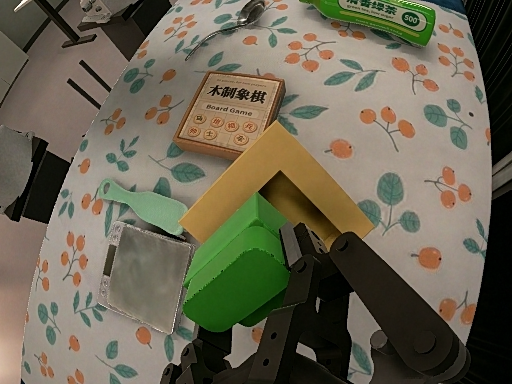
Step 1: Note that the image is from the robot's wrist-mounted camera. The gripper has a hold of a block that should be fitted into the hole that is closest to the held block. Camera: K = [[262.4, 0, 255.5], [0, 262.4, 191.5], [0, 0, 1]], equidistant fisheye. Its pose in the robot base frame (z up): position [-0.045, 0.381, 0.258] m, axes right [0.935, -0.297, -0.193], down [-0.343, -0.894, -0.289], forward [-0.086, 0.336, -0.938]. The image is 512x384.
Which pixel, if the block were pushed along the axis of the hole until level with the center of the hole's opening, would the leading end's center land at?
[258, 246]

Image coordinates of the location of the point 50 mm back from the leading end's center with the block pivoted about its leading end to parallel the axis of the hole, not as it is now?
[257, 292]

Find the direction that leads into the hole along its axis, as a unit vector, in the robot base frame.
[0.00, 0.51, -0.86]

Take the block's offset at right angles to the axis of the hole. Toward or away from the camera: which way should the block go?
Toward the camera

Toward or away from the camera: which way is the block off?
Away from the camera

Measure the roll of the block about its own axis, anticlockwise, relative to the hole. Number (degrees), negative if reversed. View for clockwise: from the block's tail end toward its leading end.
+1

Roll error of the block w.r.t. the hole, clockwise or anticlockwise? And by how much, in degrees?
anticlockwise, 1°

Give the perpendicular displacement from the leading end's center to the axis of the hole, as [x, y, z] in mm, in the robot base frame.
[17.0, 2.2, 1.3]

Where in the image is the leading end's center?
[258, 251]

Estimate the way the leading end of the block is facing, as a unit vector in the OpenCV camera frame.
[0.00, -0.32, 0.95]

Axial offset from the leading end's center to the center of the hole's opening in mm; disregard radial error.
9.5 mm

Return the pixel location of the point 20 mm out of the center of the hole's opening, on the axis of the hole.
[281, 247]

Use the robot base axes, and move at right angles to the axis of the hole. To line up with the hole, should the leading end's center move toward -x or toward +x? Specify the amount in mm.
+x, 17.0 mm

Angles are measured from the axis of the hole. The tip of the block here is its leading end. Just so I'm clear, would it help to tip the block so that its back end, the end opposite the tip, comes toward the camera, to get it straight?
Yes

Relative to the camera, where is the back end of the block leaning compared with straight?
Away from the camera

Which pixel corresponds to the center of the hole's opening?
[279, 235]

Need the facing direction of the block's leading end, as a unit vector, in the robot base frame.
[0.03, 0.61, -0.79]

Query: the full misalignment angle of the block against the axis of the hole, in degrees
7°
